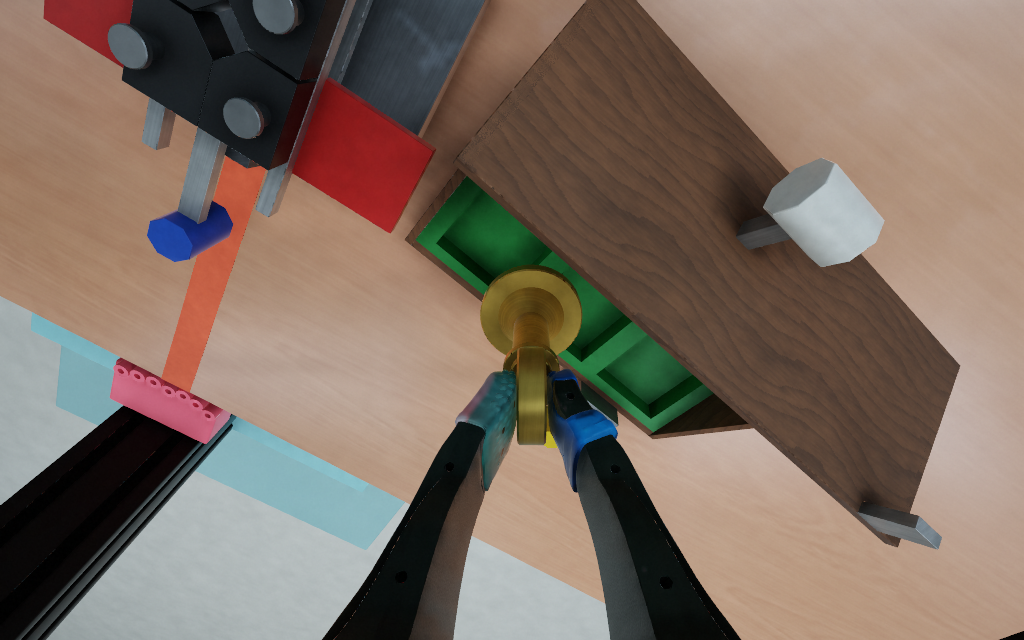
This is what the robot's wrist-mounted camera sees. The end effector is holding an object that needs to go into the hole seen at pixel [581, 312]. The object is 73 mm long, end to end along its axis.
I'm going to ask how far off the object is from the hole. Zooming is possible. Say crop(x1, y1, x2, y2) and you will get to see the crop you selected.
crop(300, 120, 720, 540)
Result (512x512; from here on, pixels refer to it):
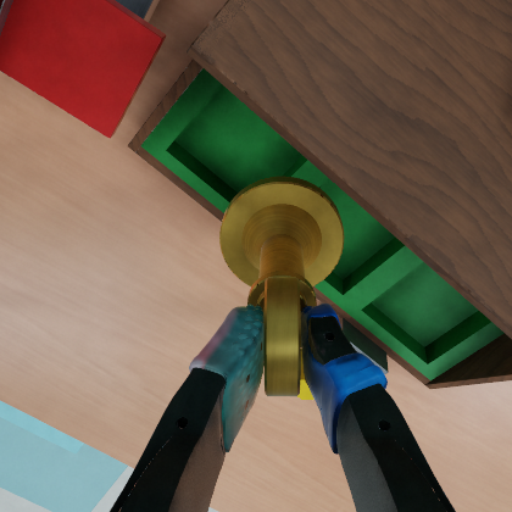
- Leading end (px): (281, 233)
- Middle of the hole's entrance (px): (342, 234)
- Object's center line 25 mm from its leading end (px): (281, 269)
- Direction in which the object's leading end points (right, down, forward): [0.03, -0.43, 0.90]
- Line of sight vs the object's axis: 25°
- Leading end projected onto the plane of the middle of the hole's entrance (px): (291, 180)
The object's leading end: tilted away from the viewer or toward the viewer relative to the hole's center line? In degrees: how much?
Away, 5°
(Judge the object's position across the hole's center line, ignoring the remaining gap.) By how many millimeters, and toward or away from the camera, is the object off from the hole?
22.5 mm toward the camera.
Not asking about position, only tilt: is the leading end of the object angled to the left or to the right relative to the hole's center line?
Left
